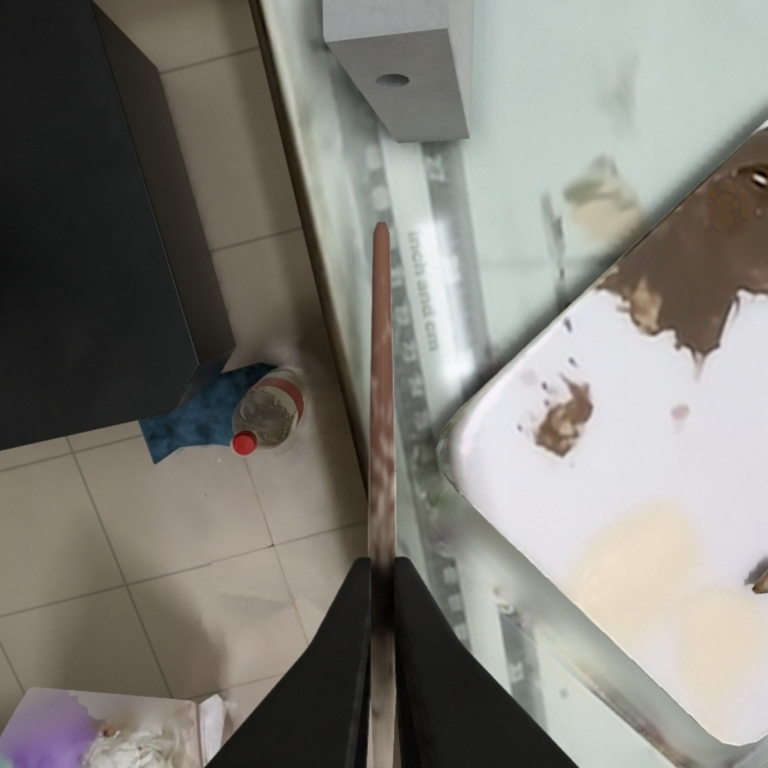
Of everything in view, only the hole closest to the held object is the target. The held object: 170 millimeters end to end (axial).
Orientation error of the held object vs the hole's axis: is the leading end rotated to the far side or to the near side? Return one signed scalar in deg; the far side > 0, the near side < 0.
1
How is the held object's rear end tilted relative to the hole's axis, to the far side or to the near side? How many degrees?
Near side, 1 degree
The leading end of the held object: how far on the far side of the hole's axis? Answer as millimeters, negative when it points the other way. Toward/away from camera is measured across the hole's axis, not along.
2
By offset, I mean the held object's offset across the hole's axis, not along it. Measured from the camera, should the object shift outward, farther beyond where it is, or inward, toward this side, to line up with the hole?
Inward
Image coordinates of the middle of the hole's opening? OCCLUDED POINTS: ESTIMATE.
[392, 80]
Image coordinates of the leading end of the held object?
[381, 222]
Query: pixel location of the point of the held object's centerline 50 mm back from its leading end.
[382, 476]
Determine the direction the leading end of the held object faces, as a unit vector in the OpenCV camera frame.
[0.00, -0.98, -0.18]
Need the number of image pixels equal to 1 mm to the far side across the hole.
2.3
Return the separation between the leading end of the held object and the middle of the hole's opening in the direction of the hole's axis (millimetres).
23 mm
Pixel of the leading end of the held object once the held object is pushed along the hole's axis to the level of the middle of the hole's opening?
[380, 84]
